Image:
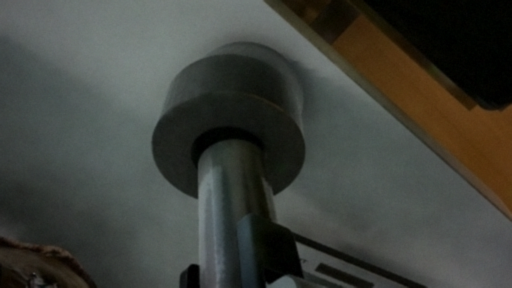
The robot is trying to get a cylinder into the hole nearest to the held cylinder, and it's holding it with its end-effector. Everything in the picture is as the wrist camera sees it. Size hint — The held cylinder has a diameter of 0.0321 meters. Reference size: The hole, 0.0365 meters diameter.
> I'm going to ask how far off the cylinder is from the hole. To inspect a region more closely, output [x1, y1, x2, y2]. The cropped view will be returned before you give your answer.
[170, 80, 350, 260]
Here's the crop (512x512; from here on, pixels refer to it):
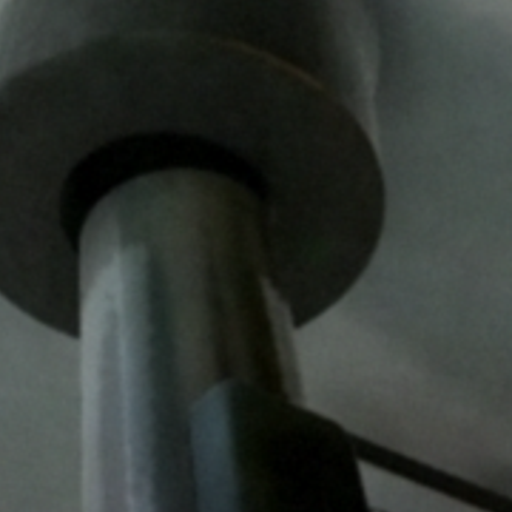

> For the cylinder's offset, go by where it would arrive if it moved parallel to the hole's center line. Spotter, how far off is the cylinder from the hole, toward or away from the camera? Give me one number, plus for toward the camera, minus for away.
-1.3 mm

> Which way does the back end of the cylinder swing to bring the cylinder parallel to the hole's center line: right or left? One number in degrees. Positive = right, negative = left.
-7

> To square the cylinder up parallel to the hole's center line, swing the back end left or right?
left

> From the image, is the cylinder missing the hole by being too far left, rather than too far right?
No

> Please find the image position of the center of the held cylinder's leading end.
(177, 239)

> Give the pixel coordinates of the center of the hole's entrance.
(167, 216)

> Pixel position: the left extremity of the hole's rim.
(58, 208)

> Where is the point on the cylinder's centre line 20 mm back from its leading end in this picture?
(187, 330)

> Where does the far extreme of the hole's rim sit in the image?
(161, 291)

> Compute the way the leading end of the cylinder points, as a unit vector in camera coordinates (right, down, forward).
[-0.12, -0.66, 0.74]

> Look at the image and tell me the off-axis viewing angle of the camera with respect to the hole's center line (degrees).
43

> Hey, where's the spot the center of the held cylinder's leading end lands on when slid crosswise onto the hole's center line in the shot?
(165, 233)

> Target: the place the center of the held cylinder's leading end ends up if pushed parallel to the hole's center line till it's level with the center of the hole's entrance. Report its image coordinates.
(178, 223)

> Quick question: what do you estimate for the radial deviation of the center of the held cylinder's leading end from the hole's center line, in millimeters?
2.4
